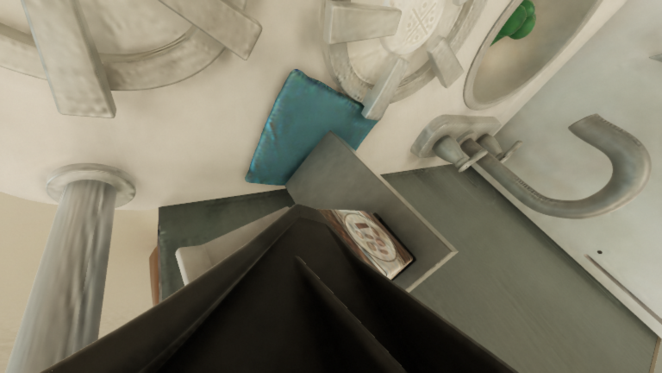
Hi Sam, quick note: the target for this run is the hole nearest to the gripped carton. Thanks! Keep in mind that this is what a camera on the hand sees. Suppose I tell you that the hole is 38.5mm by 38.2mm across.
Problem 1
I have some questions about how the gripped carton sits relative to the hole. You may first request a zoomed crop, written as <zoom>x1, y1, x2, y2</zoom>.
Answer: <zoom>320, 160, 470, 310</zoom>
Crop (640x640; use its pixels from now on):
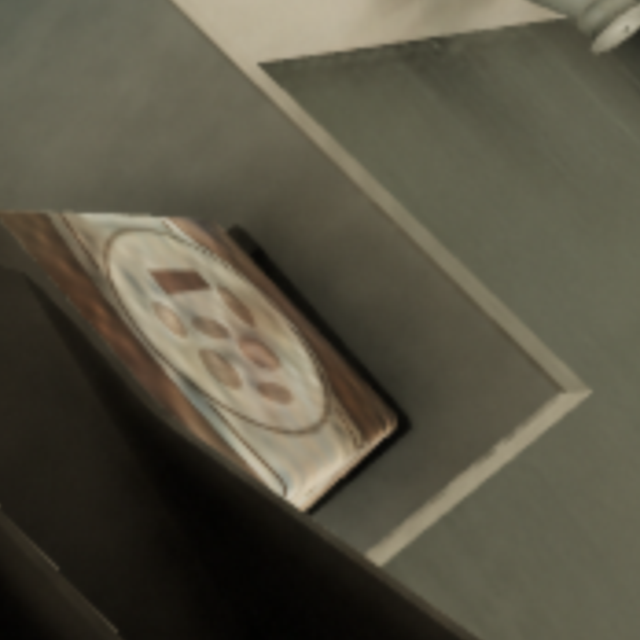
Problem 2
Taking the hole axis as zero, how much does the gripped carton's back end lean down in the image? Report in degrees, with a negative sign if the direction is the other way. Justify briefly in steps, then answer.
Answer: Leading end at (210, 400)
10 mm back along its center line: (180, 410)
If it were straight, that would be at (178, 401)
The difference has a component of 9.4 px down in the image
At about 7.71 px/mm, that's 9.4 / 7.71 = 1.2 mm
Its back end leans asin(1.2 / 10) = 7° that way, so its leading end points up in the image
Answer: 7
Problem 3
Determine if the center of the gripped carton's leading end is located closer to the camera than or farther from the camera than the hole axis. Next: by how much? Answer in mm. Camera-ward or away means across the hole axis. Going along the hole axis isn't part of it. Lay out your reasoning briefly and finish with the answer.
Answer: Leading end at (210, 400), hole at (228, 400)
Gap along the axis ≈ 6.5 mm
Pushed straight in, it lands at (230, 399)
Its miss has a component of 1.5 px closer to the camera
Scale that way ≈ 6.13 px/mm
Offset = 1.5 / 6.13 = 0.2 mm
Answer: closer, 0.2 mm
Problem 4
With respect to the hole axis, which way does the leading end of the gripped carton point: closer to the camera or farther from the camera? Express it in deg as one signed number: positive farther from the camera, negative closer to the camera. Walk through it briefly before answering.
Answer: Leading end at (210, 400)
10 mm back along its center line: (180, 410)
If it were straight, that would be at (178, 401)
The difference has a component of 1.4 px closer to the camera
At about 6.55 px/mm, that's 1.4 / 6.55 = 0.2 mm
Its back end leans asin(0.2 / 10) = 1° that way, so its leading end points farther from the camera
Answer: 1
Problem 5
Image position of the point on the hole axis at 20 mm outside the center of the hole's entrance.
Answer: (164, 403)
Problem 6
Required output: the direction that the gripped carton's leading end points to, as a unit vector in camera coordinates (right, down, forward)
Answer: [0.56, 0.11, 0.82]
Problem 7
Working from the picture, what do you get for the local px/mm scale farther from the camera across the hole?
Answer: 6.1
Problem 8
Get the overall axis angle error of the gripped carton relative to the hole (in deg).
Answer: 7 degrees
